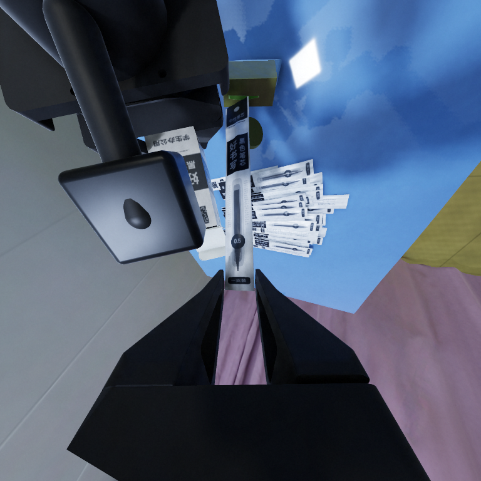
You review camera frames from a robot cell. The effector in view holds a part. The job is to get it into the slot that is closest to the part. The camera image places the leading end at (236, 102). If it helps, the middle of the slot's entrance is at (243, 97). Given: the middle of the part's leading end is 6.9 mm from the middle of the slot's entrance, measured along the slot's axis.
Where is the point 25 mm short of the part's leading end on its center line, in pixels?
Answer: (236, 123)
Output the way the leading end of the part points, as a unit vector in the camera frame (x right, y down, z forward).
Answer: [-0.01, -0.98, 0.21]
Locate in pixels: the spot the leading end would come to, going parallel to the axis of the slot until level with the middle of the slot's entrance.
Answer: (236, 98)
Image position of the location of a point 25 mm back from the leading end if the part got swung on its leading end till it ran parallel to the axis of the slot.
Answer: (237, 120)
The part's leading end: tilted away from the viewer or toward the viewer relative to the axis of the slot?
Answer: toward
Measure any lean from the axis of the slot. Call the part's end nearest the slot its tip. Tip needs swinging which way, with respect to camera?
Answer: Away from the camera.
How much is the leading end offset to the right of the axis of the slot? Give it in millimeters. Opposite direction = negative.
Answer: -7.3
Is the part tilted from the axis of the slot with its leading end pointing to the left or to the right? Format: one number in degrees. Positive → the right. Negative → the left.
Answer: 1
